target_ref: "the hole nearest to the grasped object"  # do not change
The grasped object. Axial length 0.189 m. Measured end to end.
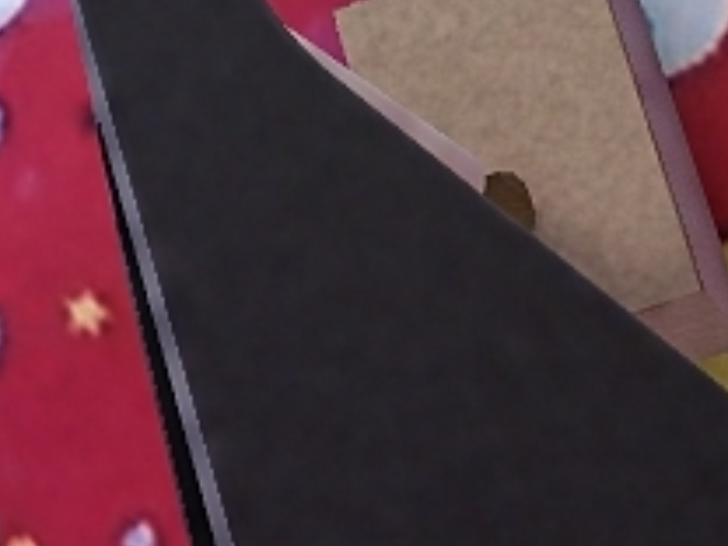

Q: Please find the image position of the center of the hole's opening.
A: [493, 213]
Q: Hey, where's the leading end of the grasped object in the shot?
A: [459, 181]
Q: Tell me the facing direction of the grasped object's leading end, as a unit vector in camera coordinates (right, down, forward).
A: [0.35, 0.21, 0.91]
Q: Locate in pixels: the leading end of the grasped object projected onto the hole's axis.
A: [424, 153]
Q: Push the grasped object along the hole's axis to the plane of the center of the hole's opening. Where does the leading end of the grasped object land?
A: [527, 239]
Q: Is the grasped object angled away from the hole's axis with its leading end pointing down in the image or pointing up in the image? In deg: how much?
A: Unclear from this view: somewhere between 12 degrees up and 38 degrees down. A closer look or another angle would help.
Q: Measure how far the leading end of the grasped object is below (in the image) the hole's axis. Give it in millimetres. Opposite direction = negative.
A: +2.9
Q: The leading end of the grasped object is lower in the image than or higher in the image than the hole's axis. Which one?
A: Lower
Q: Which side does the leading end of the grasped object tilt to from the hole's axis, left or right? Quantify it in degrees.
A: Unclear from this view: somewhere between 7 degrees left and 43 degrees right. I'd look again from closer, or from another side.
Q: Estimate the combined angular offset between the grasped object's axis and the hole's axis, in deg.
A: 5 degrees
